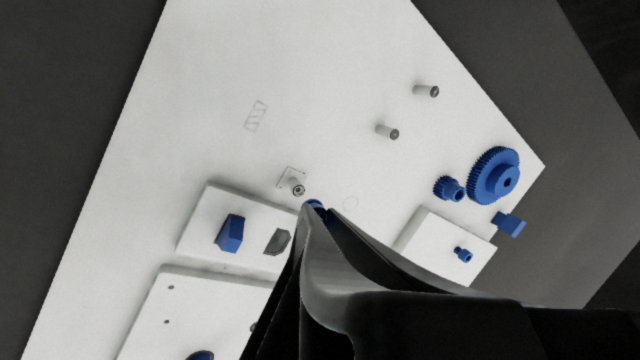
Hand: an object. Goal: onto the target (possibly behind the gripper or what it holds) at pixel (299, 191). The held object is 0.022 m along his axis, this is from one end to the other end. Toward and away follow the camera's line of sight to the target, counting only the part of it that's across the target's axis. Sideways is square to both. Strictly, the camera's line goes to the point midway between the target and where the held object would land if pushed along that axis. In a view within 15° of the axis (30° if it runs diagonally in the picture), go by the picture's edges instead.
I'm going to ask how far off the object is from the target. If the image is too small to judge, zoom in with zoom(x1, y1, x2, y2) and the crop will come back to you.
zoom(250, 140, 350, 240)
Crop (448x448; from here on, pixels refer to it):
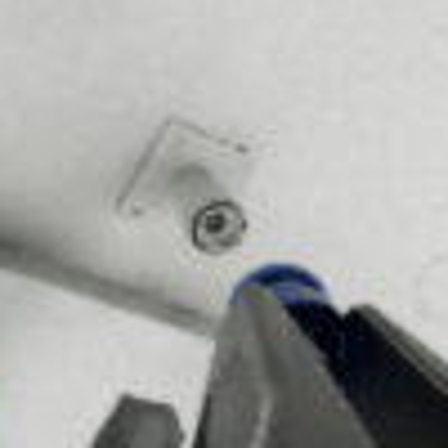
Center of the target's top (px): (219, 229)
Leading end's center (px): (277, 311)
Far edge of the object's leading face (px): (304, 349)
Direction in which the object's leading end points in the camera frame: [-0.25, -0.22, 0.94]
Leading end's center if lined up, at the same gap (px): (254, 278)
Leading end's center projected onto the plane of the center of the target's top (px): (241, 260)
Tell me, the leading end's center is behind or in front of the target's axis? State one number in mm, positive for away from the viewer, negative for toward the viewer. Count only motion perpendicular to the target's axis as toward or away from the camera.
6.6
